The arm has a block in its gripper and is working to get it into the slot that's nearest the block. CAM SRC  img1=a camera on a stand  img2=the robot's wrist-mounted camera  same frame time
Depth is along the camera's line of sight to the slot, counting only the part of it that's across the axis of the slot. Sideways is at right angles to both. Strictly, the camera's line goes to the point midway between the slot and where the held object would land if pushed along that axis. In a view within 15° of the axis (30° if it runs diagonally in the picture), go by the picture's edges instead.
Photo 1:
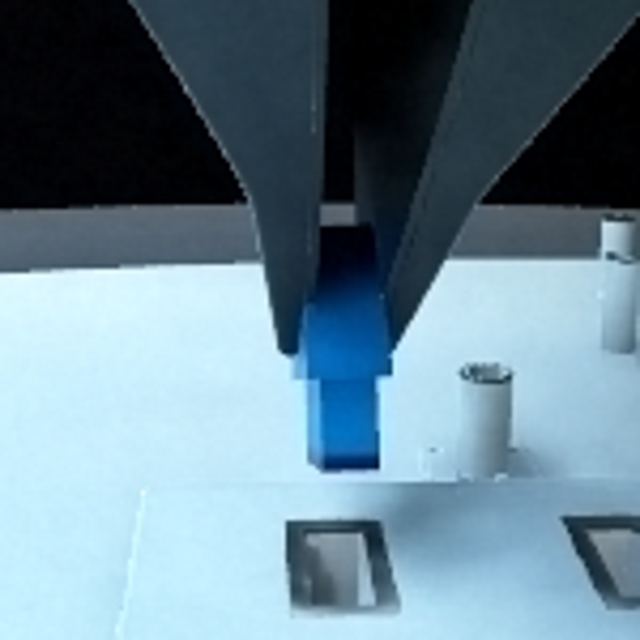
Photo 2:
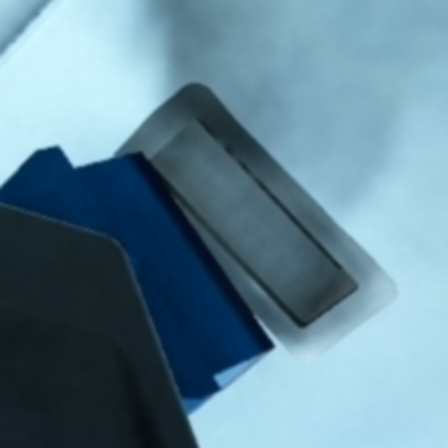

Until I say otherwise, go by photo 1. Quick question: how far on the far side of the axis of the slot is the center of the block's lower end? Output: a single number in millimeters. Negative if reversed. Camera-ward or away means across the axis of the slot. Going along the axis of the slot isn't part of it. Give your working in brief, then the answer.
Photo 1: leading end at [341, 466], slot at [338, 563]
Photo 2: leading end at [182, 269], slot at [250, 224]
Let g be the gap along the axis, d the offset away from photo 1's camera, and s the offset to the right in photo 1
s ≈ 0.0 mm
In photo 1 it looks 11.0 mm out along the axis: 0.89 g + 0.45 d = 11.0
In photo 2 it looks -2.0 mm across the axis (right is positive): -0.97 d + 0.26 s = -2.0
Solving: g = 11.3 mm, d = 2.1 mm
=> 2.1

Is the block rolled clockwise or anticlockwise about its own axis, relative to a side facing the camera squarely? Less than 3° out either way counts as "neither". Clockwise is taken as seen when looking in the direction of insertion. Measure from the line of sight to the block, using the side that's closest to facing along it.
Anticlockwise

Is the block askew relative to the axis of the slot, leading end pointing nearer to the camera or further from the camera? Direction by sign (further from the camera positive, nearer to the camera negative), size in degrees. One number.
-19

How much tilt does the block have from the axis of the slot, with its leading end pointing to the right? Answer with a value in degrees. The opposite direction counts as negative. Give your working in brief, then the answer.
Leading end at [341, 466]
20 mm back along its center line: [335, 288]
If it were straight, that would be at [340, 294]
The difference has a component of 5.8 px to the left
At about 8.9 px/mm, that's 5.8 / 8.9 = 0.7 mm
Its back end leans asin(0.7 / 20) = 2° that way, so its leading end points to the right
=> 2

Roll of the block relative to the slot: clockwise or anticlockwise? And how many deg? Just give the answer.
Anticlockwise, 3°
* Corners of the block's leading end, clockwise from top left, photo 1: [307, 461], [358, 460], [380, 471], [322, 472]
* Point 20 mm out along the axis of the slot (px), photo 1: [341, 399]
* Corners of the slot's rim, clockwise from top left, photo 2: [142, 164], [197, 113], [362, 286], [301, 331]
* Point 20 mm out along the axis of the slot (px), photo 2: [154, 347]
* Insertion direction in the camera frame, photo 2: [0.42, -0.41, 0.81]
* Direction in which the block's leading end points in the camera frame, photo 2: [0.63, -0.15, 0.76]
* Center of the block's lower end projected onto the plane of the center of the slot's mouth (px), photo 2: [234, 205]
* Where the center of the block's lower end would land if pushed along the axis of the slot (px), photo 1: [339, 555]

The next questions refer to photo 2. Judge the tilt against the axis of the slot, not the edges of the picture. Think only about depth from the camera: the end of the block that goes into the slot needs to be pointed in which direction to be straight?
Toward the camera

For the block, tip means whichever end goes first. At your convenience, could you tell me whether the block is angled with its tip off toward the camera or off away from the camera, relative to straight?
Away
